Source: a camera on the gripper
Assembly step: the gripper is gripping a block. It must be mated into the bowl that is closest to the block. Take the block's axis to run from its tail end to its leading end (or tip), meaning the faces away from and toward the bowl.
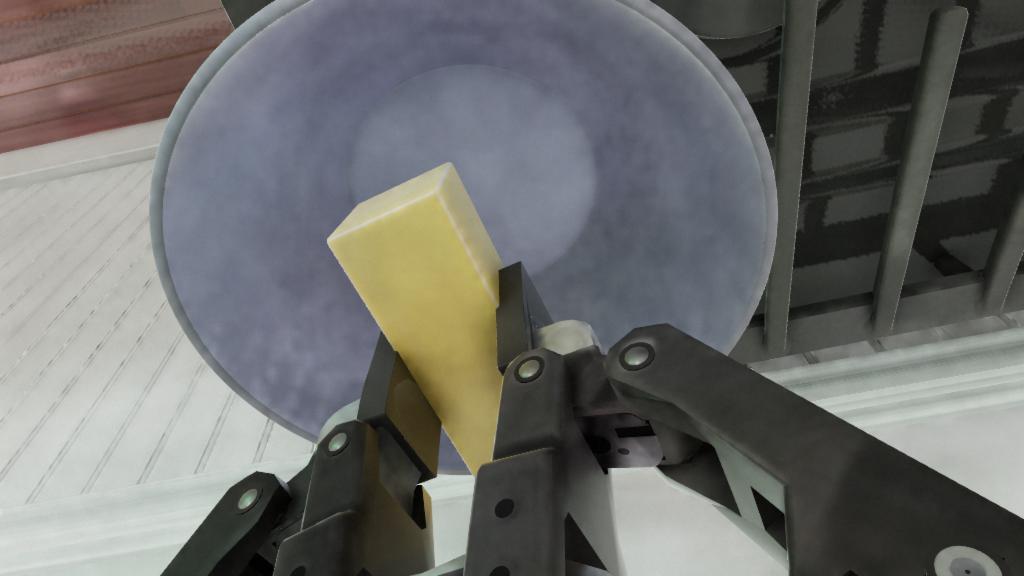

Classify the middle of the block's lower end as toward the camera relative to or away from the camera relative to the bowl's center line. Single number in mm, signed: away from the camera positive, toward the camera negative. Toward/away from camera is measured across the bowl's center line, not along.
0
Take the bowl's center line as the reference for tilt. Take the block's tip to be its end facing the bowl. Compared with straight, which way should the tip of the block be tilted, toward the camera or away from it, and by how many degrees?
Toward the camera, 13°
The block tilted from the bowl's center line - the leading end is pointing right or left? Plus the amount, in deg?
Right, 4 deg
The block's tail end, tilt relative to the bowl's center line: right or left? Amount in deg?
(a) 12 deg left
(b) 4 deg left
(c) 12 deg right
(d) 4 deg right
b
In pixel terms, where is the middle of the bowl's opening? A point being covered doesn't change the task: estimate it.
(476,292)
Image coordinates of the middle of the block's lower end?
(476,316)
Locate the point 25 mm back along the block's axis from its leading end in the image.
(469,365)
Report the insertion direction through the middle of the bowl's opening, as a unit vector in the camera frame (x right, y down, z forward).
[-0.06, -0.60, 0.79]
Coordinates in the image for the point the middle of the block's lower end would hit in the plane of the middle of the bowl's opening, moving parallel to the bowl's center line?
(476,293)
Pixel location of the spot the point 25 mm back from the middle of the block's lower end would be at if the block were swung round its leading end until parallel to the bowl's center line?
(477,384)
